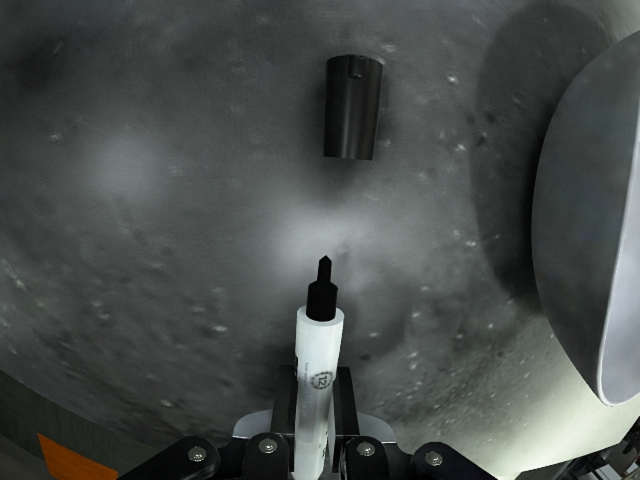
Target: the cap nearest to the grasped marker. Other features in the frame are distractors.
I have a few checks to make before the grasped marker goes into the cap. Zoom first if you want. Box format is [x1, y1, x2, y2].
[190, 40, 490, 340]
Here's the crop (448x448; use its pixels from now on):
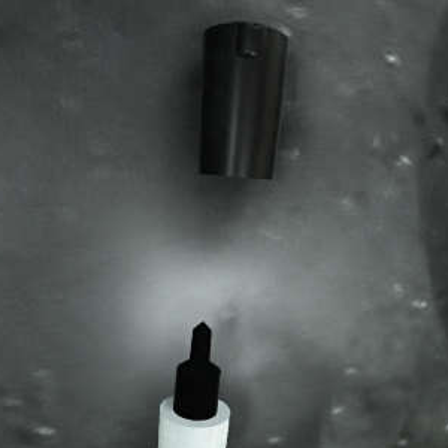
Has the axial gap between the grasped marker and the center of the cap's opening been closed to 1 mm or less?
No
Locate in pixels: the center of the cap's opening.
[235, 176]
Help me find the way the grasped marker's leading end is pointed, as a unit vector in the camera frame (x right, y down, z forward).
[0.08, -0.96, -0.27]
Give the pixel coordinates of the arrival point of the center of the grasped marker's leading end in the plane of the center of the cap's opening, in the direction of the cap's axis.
[214, 175]
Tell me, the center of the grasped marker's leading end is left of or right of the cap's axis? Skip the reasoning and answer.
Left
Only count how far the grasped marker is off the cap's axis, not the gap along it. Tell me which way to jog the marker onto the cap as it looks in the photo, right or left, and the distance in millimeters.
Right, 4.3 millimeters
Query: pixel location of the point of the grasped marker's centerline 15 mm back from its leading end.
[197, 385]
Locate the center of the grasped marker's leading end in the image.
[203, 320]
